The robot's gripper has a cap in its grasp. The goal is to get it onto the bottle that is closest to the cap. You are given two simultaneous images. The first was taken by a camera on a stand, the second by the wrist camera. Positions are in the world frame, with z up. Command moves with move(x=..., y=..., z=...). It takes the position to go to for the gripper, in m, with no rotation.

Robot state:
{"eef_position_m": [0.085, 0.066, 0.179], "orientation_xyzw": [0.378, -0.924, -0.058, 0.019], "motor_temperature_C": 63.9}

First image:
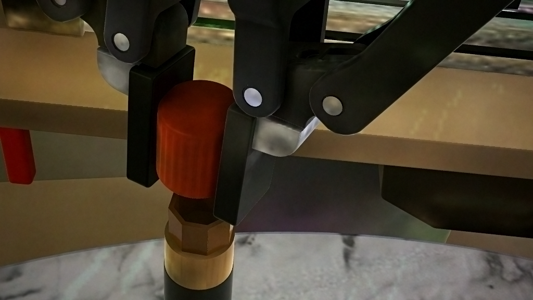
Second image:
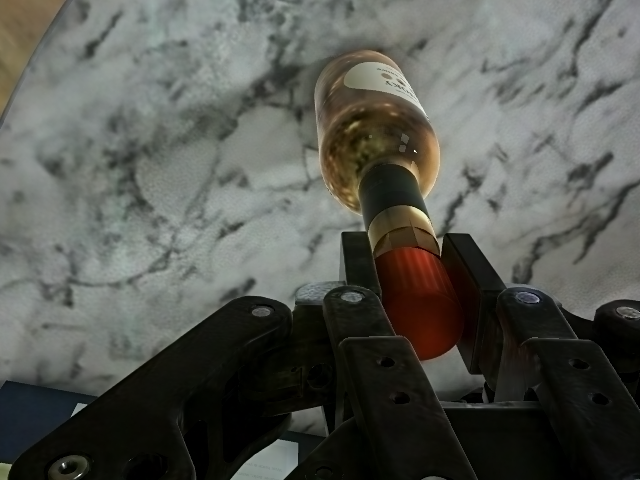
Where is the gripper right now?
[0.085, 0.066, 0.179]
